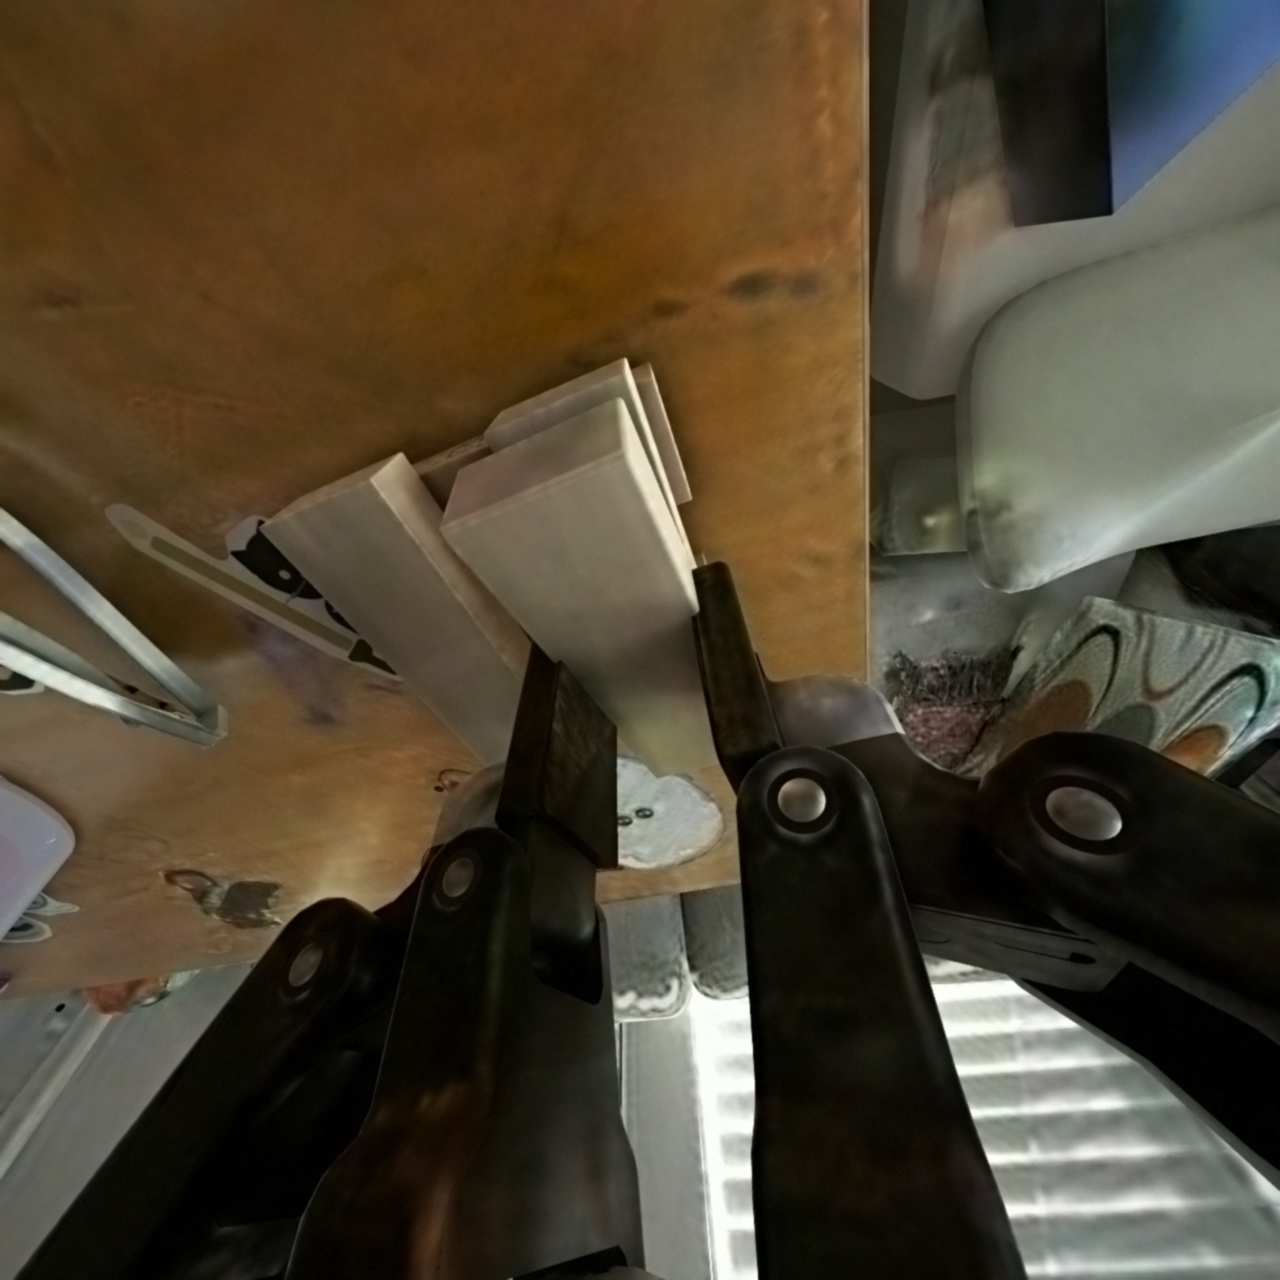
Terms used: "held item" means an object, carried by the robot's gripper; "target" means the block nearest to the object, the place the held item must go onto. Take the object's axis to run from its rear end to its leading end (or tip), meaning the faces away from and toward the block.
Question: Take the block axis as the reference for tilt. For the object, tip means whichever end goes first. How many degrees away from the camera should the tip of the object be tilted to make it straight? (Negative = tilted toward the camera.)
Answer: 10°
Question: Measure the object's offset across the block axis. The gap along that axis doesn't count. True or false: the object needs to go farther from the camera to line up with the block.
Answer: True
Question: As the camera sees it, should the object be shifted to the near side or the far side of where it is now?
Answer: the far side
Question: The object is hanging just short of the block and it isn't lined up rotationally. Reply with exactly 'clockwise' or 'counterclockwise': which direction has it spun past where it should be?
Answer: counterclockwise
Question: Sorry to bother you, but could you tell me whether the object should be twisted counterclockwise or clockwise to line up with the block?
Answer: Clockwise
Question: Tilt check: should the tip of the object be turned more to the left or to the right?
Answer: right
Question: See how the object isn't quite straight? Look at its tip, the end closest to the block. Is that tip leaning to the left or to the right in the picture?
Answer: Left
